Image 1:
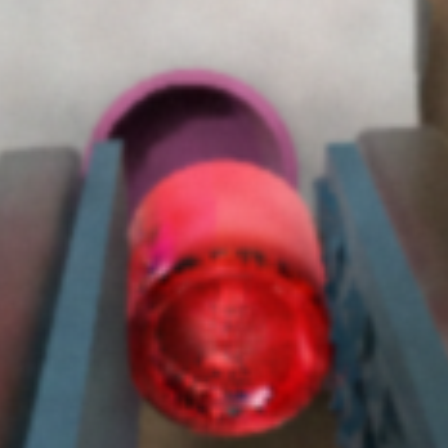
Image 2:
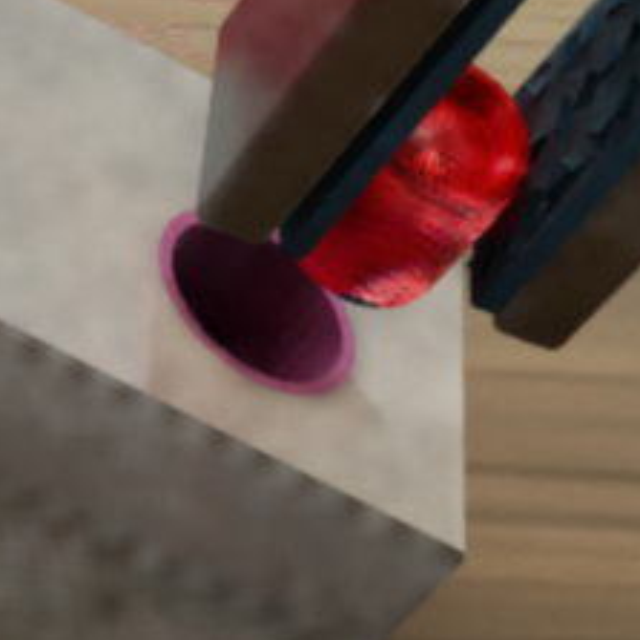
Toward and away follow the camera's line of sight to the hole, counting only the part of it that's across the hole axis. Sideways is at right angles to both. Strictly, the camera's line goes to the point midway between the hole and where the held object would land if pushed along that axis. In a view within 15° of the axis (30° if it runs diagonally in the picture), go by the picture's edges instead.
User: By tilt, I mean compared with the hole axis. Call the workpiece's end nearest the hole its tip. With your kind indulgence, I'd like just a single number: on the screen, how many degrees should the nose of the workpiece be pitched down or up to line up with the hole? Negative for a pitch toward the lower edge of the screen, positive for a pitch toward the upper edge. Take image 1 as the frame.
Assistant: -16°
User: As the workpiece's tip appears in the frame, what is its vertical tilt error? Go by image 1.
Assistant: Tip tilted up
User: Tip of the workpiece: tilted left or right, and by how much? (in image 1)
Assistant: Right by 7°
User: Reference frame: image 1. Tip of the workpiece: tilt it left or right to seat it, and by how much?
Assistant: Left by 7°
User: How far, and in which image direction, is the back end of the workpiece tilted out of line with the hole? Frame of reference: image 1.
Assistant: 7° to the left
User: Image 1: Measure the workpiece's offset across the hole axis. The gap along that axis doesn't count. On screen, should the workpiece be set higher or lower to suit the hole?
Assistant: higher
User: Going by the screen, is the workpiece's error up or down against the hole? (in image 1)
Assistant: The error is down on the screen.
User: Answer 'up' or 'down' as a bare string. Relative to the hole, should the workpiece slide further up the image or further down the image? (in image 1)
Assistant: up
